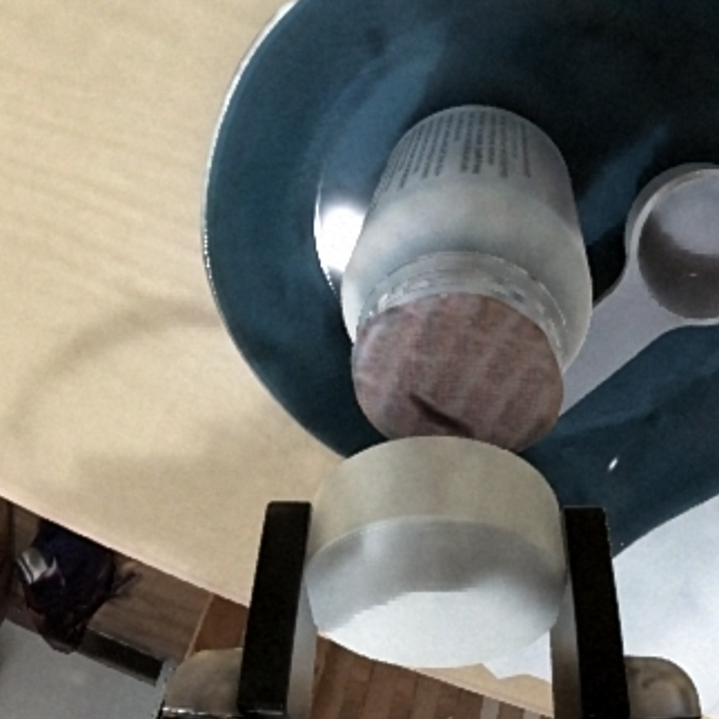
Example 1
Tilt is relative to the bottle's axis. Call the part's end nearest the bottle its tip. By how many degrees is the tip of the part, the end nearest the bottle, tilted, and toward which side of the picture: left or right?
6° to the left

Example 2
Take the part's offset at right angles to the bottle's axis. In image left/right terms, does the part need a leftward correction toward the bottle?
No

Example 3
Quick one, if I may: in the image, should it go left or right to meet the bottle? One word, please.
right

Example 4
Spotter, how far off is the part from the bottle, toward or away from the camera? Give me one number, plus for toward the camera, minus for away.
-21.2 mm
